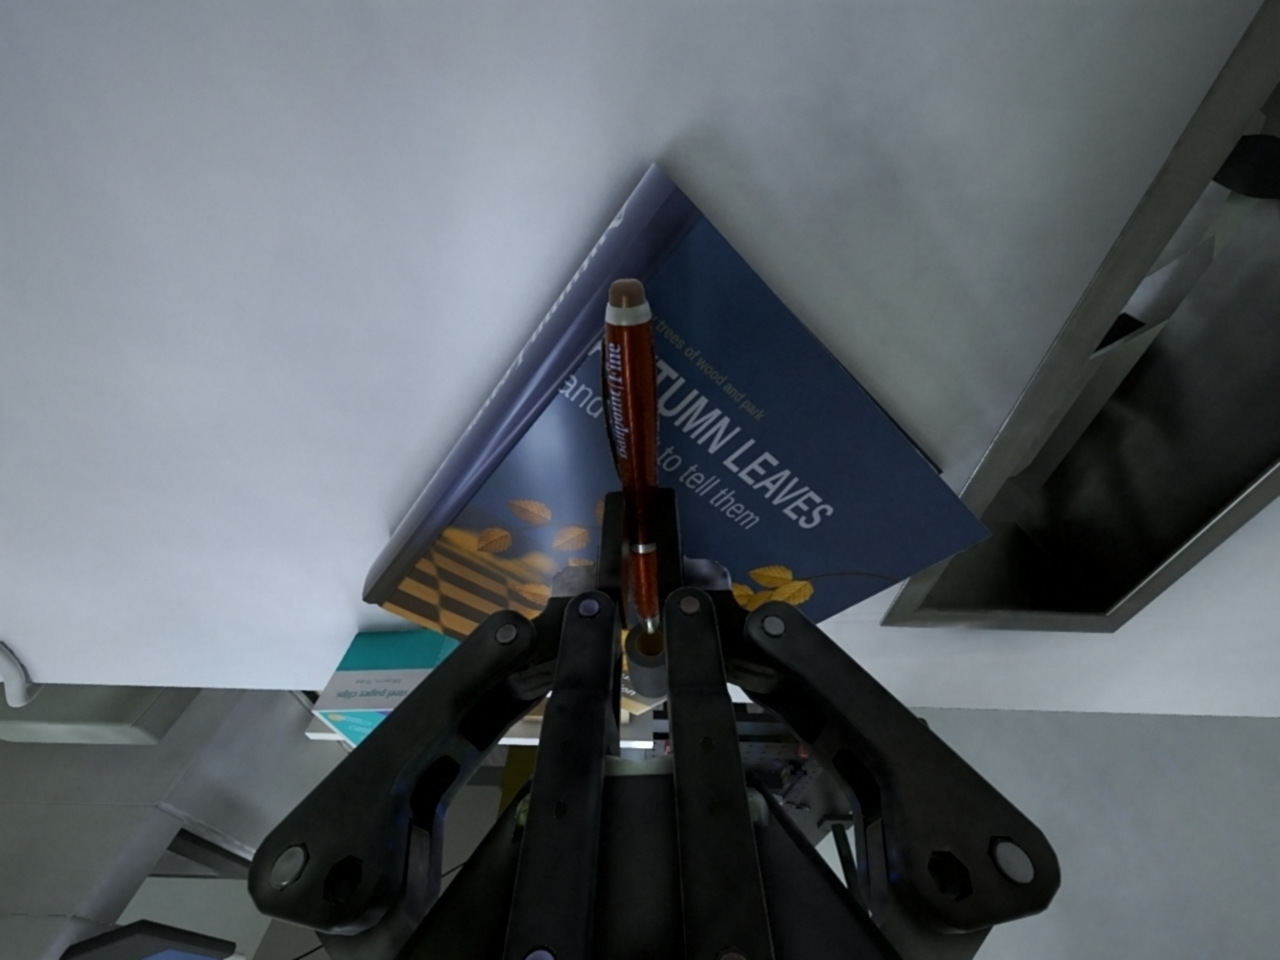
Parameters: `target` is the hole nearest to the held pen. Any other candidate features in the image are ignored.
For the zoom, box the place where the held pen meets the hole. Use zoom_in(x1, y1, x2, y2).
zoom_in(580, 560, 700, 680)
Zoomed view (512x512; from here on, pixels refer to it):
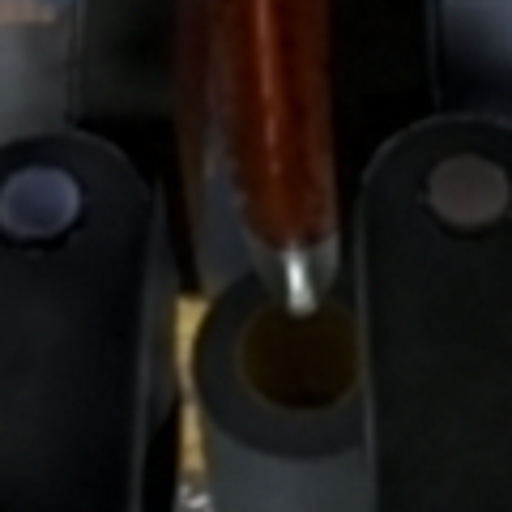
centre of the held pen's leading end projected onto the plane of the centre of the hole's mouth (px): x=300, y=316
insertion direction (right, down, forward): [0.06, 0.79, 0.61]

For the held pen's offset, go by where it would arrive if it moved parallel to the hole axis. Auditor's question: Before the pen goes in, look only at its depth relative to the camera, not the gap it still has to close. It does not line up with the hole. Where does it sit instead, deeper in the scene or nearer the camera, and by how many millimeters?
Deeper in the scene, 4.1 mm
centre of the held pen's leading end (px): x=298, y=299
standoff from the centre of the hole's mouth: 2.9 mm
